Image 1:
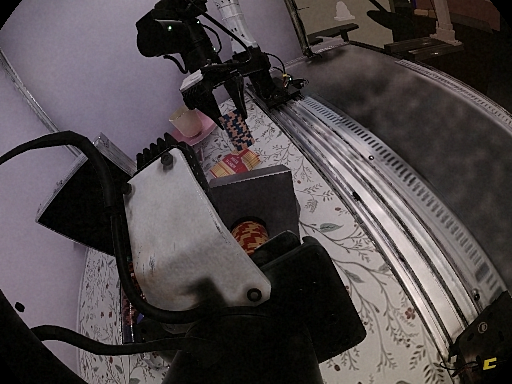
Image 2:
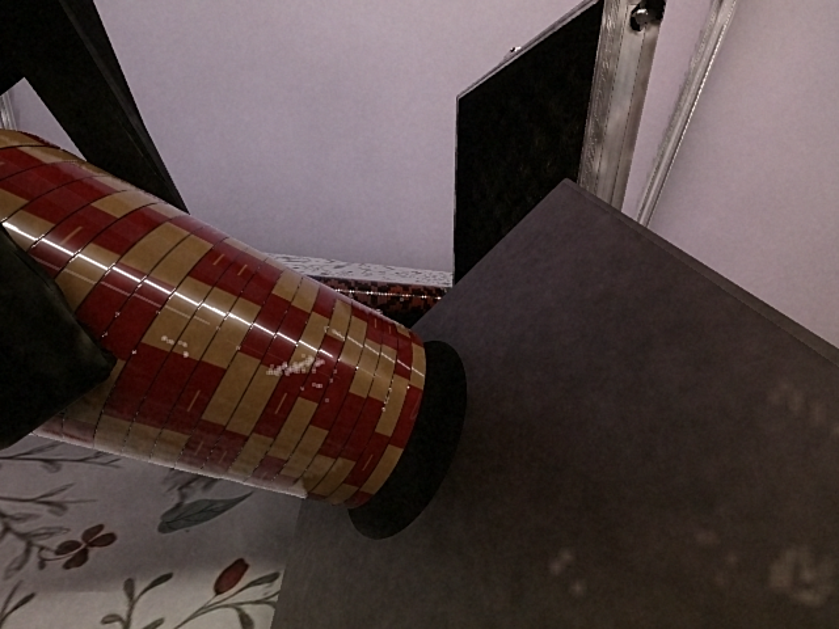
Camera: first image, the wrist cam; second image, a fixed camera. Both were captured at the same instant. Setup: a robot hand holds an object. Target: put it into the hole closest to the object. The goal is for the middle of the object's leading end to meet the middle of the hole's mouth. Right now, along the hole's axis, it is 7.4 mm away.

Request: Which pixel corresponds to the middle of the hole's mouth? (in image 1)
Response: (249, 234)
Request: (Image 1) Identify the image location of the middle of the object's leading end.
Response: (249, 237)
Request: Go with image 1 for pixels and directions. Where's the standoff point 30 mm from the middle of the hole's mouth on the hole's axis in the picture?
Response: (251, 248)
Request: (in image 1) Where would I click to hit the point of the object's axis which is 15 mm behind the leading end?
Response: (250, 245)
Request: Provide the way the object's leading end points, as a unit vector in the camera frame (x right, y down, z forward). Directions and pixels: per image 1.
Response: [-0.13, -0.33, 0.93]
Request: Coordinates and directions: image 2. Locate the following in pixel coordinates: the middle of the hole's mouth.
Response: (398, 425)
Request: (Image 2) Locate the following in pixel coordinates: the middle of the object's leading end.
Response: (374, 408)
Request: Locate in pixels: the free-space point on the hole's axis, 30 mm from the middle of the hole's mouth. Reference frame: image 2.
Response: (278, 370)
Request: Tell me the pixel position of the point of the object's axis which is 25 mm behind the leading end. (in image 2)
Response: (265, 367)
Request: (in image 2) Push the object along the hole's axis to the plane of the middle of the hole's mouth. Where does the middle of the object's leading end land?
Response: (400, 420)
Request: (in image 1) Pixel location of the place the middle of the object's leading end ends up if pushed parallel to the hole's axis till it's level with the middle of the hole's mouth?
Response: (248, 234)
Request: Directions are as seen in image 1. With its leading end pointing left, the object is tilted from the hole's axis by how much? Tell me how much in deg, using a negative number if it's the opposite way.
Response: 1
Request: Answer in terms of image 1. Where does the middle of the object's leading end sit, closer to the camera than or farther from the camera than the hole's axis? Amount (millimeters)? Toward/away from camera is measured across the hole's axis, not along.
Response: 0.6 mm closer
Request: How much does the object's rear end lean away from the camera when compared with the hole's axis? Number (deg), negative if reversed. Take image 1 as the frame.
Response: 4
